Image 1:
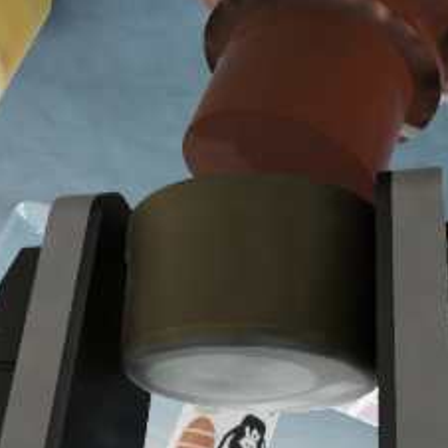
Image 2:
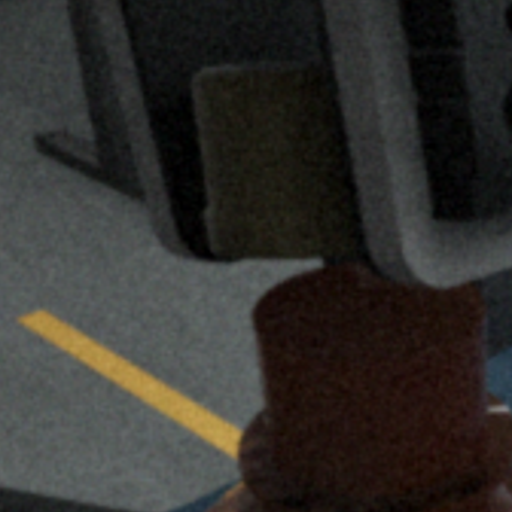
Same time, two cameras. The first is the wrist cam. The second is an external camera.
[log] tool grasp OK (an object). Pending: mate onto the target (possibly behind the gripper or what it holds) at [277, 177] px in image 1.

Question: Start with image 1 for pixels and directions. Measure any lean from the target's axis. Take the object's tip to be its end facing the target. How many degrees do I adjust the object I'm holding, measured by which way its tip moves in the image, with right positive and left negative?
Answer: 17°

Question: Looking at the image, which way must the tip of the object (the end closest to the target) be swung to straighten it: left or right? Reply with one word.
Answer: right

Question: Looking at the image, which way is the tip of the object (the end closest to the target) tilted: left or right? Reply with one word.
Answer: left
